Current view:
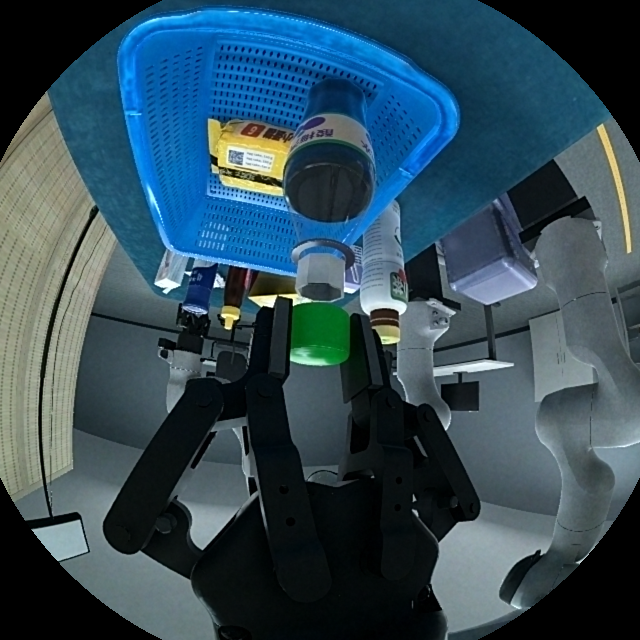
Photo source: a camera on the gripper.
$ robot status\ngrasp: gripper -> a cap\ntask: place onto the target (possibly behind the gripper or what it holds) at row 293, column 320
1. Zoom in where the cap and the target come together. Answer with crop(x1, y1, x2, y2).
crop(270, 260, 390, 380)
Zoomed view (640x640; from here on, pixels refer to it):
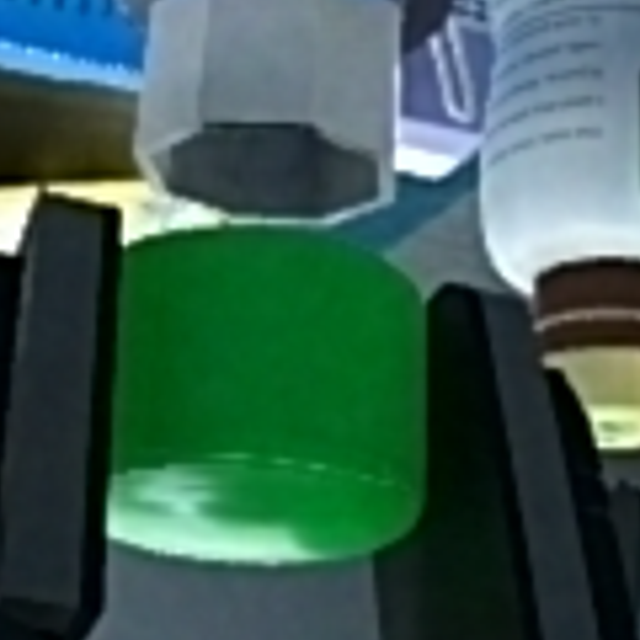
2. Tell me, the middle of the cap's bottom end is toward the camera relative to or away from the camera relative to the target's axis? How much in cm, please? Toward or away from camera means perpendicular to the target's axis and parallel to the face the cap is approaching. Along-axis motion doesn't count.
Toward, 0.2 cm
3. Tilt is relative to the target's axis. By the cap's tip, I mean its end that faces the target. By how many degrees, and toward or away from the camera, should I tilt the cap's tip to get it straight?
9 degrees, toward the camera.
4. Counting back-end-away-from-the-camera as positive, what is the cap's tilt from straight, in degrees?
-9 degrees
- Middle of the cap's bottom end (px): (251, 311)
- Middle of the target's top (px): (267, 177)
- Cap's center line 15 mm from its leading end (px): (240, 472)
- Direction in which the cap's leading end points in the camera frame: [0.05, -0.90, 0.43]
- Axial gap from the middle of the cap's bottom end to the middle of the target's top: 1.4 cm
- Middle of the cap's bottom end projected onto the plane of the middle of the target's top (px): (262, 170)
